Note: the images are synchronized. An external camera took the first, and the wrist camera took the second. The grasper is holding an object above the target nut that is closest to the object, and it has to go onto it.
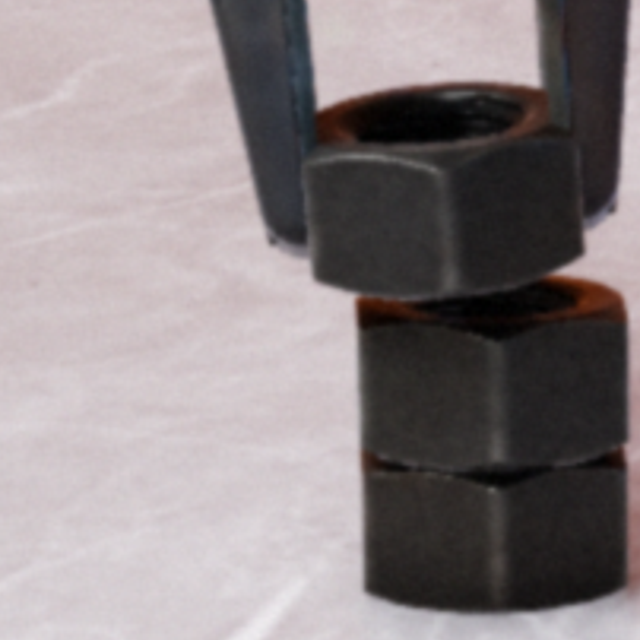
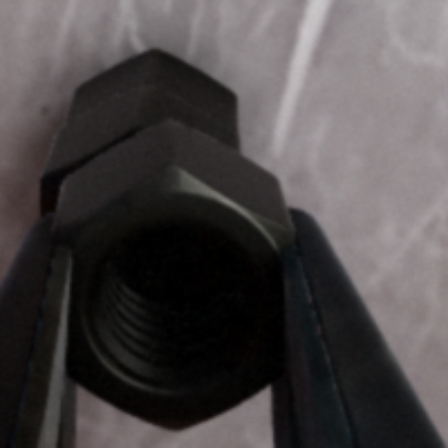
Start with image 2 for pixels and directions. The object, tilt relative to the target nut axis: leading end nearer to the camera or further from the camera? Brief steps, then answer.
If it were straight, the object would be seen about 34° from end-on
It's seen about 29° from end-on
Its rear end leans 34 - 29 = 5° nearer to the camera, so its leading end points further from the camera
Final answer: Further
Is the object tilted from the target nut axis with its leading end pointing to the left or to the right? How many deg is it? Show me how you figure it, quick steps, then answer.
Leading end at [171, 234]
10 mm back along its center line: [173, 288]
If it were straight, that would be at [165, 297]
The difference has a component of 6.5 px to the right
At about 10.2 px/mm, that's 6.5 / 10.2 = 0.6 mm
Its rear end leans asin(0.6 / 10) = 3° that way, so its leading end points to the left
Final answer: 3° left
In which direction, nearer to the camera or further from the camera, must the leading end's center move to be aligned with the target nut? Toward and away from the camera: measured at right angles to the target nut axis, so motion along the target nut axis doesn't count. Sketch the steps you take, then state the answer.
Image 2: leading end at [171, 234], target nut at [140, 240]
Image 1: leading end at [447, 259], target nut at [490, 297]
Let g be the gap along the axis, d the offset away from image 2's camera, and s the offset to the right in image 2
s ≈ 3.4 mm
In image 2 it looks -1.1 mm out along the axis: 0.57 g + 0.82 d - 0.02 s = -1.1
In image 1 it looks 3.3 mm out along the axis: 0.98 g + 0.2 d + 0.01 s = 3.3
Solving: g = 4.2 mm, d = -4.2 mm
Final answer: Further
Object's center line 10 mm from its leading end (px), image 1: [437, 149]
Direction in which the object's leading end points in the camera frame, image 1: [0.08, 0.96, 0.28]
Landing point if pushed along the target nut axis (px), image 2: [173, 211]
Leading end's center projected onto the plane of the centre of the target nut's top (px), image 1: [447, 306]
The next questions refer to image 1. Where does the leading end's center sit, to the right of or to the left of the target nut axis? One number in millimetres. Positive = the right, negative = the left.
-3.7
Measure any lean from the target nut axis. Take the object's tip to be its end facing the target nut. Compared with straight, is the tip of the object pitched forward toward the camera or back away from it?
The tip is pitched back away from the camera.
